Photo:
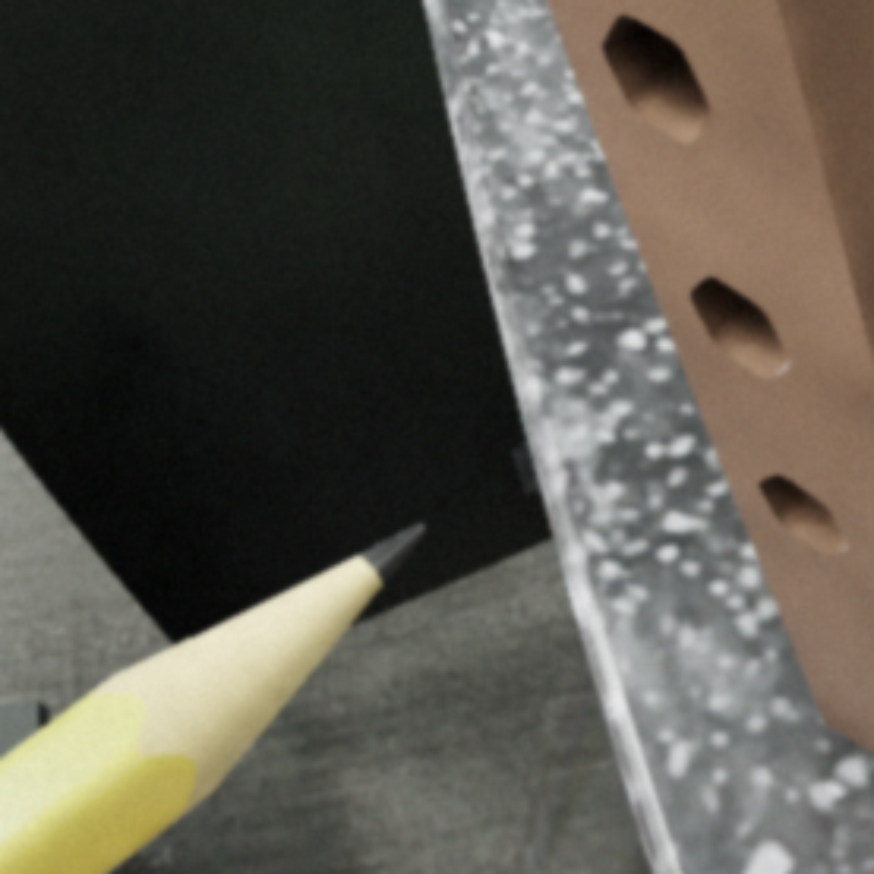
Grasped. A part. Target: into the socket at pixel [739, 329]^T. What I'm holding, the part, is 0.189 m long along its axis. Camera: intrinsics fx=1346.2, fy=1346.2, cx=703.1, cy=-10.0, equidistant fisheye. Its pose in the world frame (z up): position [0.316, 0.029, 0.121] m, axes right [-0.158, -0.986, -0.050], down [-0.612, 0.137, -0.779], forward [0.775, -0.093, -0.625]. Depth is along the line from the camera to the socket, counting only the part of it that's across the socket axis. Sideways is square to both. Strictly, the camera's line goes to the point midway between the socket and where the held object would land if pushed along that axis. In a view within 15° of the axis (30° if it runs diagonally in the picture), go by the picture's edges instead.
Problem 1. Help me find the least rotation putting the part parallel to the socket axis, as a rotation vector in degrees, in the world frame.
[-4, -3, -2]
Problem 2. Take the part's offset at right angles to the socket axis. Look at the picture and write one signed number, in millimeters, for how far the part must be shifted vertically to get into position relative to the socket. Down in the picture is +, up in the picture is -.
+3.1 mm
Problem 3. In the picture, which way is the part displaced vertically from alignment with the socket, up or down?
Up
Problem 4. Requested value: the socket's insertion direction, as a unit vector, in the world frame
[0.62, -0.78, 0.00]
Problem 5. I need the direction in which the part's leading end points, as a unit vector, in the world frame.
[0.65, -0.75, -0.08]
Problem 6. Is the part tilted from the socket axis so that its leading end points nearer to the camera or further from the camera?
Further
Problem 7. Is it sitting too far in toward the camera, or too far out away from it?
Too far in toward the camera
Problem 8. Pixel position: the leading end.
(422, 527)
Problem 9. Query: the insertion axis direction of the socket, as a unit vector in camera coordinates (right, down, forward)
[0.67, -0.49, 0.56]
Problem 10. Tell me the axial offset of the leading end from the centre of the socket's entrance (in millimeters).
23.8
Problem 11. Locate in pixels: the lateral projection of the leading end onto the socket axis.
(444, 589)
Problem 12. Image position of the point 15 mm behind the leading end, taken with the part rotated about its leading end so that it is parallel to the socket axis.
(185, 718)
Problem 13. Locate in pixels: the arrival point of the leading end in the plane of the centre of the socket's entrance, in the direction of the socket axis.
(748, 246)
